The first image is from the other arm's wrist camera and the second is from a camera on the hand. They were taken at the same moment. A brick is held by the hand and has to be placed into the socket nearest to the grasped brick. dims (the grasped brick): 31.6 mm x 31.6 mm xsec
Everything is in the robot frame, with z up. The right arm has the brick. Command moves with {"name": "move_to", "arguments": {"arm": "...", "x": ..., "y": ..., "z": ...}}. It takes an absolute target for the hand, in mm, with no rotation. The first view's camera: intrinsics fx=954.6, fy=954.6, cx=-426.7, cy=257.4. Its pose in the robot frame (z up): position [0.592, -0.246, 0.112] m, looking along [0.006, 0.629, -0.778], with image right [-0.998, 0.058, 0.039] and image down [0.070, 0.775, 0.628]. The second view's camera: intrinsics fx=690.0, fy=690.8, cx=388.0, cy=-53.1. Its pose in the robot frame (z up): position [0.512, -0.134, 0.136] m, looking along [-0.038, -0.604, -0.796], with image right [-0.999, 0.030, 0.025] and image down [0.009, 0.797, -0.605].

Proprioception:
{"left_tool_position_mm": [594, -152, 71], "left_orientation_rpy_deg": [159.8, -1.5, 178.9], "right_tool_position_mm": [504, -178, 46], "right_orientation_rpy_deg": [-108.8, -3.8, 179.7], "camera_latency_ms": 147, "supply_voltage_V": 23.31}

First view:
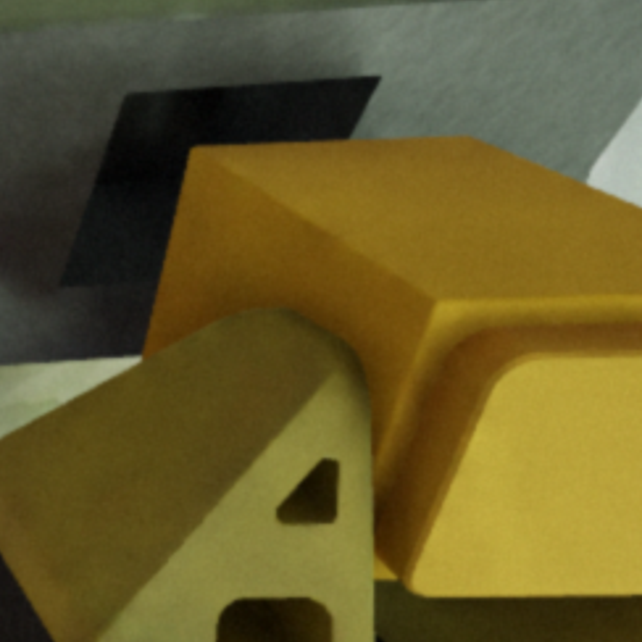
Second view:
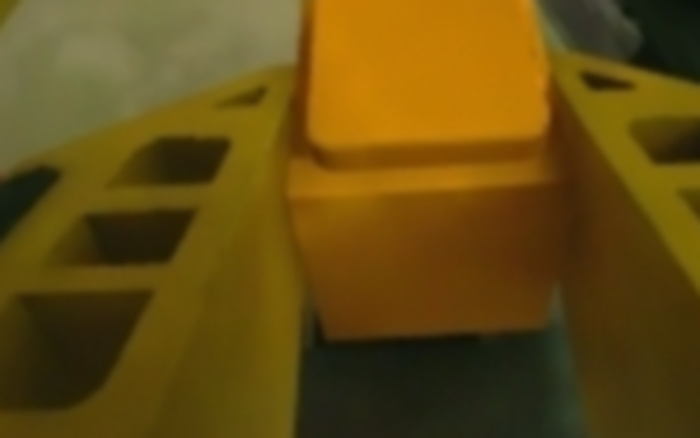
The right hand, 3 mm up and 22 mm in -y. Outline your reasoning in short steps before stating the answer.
Now at [504, -178, 46]
Move by [0, -22, 3]
x: 504 + 0 = 504
y: -178 - 22 = -200
z: 46 + 3 = 49
=> {"name": "move_to", "arguments": {"arm": "right", "x": 504, "y": -200, "z": 49}}
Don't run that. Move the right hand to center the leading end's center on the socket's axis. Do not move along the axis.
{"name": "move_to", "arguments": {"arm": "right", "x": 508, "y": -180, "z": 46}}
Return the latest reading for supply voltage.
23.31 V
